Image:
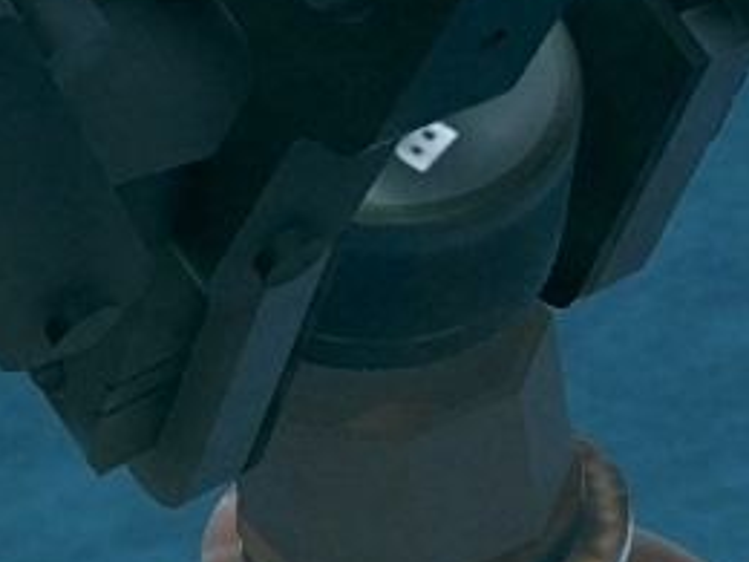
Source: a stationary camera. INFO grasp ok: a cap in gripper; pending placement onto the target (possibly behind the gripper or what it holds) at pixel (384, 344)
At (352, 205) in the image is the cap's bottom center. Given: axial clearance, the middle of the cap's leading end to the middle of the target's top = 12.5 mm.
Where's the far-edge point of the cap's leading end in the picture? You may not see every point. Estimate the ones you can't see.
(340, 43)

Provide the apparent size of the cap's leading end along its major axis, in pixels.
420 px

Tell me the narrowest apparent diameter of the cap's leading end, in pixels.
326 px

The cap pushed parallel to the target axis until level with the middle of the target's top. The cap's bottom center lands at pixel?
(376, 346)

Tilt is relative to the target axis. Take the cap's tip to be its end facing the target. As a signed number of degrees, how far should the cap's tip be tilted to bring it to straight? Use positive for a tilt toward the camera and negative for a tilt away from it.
+19°

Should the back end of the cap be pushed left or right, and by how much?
Left, 12°

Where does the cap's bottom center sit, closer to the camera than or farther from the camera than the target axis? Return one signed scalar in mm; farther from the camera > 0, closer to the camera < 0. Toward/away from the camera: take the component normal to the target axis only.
-0.2

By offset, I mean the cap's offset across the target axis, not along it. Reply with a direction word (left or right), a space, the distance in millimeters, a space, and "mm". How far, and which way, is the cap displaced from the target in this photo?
left 0.6 mm
